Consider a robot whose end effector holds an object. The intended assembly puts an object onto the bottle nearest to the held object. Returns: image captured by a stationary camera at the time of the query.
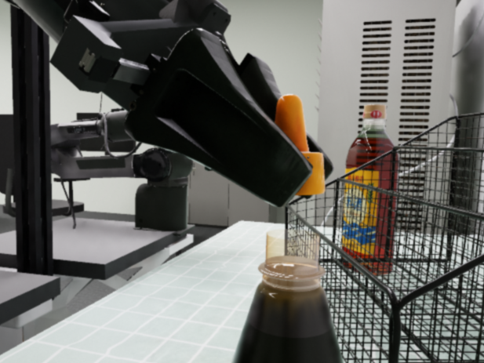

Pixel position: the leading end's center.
(290, 192)
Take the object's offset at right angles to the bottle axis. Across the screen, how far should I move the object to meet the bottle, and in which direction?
2.0 mm to the right
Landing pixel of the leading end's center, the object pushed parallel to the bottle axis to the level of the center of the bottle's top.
(287, 265)
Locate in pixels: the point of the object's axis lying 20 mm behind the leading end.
(289, 148)
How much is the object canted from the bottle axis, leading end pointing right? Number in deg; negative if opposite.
2
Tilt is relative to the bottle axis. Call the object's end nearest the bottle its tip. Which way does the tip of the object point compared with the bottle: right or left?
Right
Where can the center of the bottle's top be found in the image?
(291, 262)
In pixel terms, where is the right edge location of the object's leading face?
(324, 192)
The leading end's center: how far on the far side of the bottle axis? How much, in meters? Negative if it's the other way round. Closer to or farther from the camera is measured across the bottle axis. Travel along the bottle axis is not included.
-0.0050
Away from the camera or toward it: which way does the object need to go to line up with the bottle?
away
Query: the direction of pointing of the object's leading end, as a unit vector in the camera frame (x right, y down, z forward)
[0.01, 1.00, 0.06]
